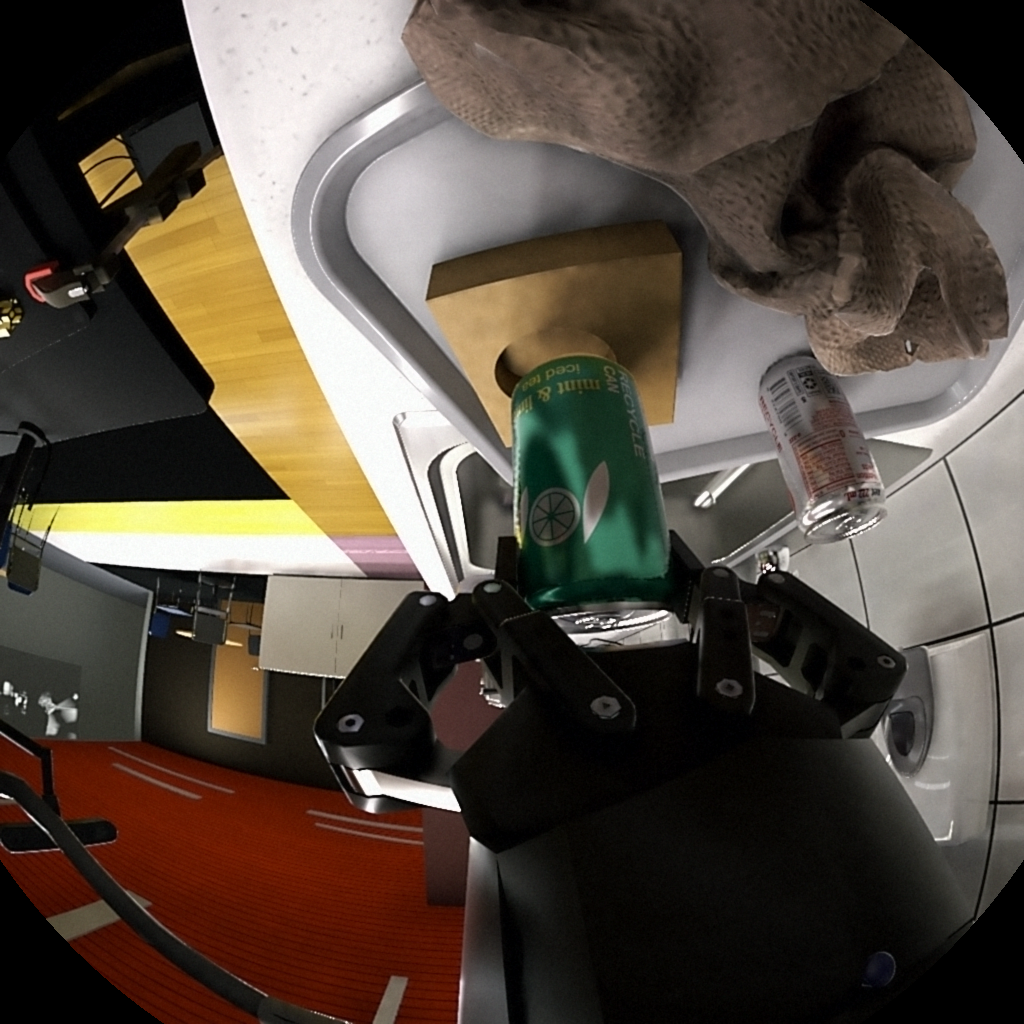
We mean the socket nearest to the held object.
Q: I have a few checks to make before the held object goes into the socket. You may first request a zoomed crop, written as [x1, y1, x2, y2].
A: [260, 220, 730, 690]
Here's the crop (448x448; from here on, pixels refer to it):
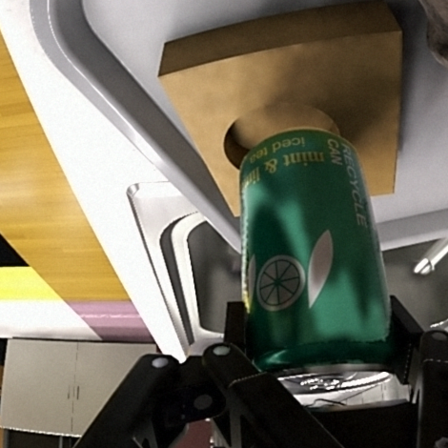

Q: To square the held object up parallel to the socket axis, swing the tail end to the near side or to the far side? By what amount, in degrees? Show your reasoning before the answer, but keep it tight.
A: Leading end at (299, 159)
50 mm back along its center line: (310, 252)
If it were straight, that would be at (309, 252)
The difference has a component of 0.0 px to the near side
At about 1.08 px/mm, that's 0.0 / 1.08 = 0.0 mm
Its tail end leans asin(0.0 / 50) = 0° that way
=> 0°

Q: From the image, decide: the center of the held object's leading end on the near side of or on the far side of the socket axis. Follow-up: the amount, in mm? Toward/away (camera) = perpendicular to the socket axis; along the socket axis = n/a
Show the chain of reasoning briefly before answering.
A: Leading end at (299, 159), socket at (282, 145)
Gap along the axis ≈ 14.2 mm
Pushed straight in, it lands at (296, 137)
Its miss has a component of 6.5 px to the near side
Scale that way ≈ 1.32 px/mm
Offset = 6.5 / 1.32 = 4.9 mm
=> 4.9 mm to the near side

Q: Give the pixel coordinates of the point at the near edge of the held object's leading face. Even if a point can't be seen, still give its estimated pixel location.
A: (295, 124)

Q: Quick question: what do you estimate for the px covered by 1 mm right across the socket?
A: 2.0

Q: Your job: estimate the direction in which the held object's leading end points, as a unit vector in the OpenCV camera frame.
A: [-0.03, -0.92, 0.40]
